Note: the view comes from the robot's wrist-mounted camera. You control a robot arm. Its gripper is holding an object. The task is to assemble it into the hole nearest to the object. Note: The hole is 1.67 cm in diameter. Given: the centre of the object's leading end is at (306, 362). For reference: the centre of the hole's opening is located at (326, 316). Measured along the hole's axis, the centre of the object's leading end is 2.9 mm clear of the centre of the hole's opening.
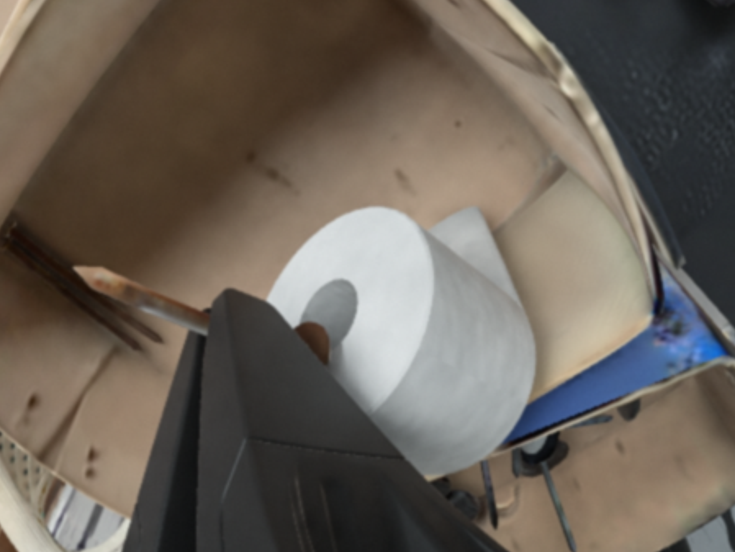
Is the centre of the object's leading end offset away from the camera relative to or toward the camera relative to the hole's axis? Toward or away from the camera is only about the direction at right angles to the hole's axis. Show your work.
Leading end at (306, 362), hole at (326, 316)
Gap along the axis ≈ 2.9 mm
Pushed straight in, it lands at (318, 367)
Its miss has a component of 14.7 px toward the camera
Scale that way ≈ 3.12 px/mm
Offset = 14.7 / 3.12 = 4.7 mm
Answer: toward
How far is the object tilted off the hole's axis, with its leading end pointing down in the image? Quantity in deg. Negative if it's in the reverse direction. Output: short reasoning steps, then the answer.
Leading end at (306, 362)
30 mm back along its center line: (161, 306)
If it were straight, that would be at (166, 295)
The difference has a component of 12.1 px down in the image
At about 6.25 px/mm, that's 12.1 / 6.25 = 1.9 mm
Its tail end leans asin(1.9 / 30) = 4° that way, so its leading end points up in the image
Answer: -4
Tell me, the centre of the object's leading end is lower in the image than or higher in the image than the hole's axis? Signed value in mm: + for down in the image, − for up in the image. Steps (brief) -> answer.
Leading end at (306, 362), hole at (326, 316)
Gap along the axis ≈ 2.9 mm
Pushed straight in, it lands at (318, 367)
Its miss has a component of 49.0 px down in the image
Scale that way ≈ 5.15 px/mm
Offset = 49.0 / 5.15 = 9.5 mm
Answer: +9.5
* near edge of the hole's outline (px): (351, 326)
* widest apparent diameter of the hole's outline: 84 px
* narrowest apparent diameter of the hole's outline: 50 px
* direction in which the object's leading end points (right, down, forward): [0.77, 0.45, 0.45]
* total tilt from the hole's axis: 4°
